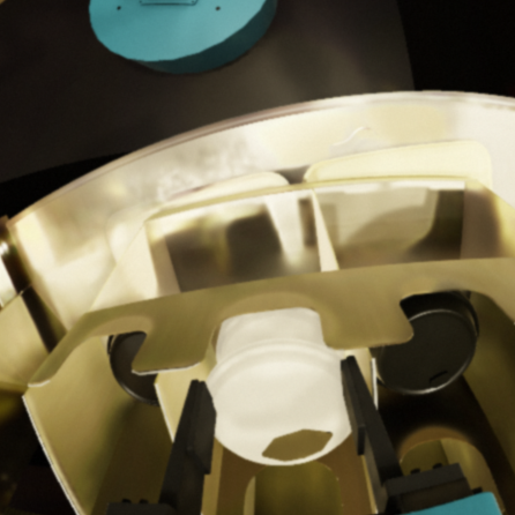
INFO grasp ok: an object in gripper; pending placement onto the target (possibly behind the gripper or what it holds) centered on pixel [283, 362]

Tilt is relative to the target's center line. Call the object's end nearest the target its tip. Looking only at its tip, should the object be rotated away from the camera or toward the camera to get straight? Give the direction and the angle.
Toward the camera, 4°
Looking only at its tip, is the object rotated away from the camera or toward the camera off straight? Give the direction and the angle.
Away from the camera, 4°
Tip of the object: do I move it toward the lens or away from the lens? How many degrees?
Toward the lens, 4°
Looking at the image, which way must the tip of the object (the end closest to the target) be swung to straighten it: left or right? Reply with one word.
right
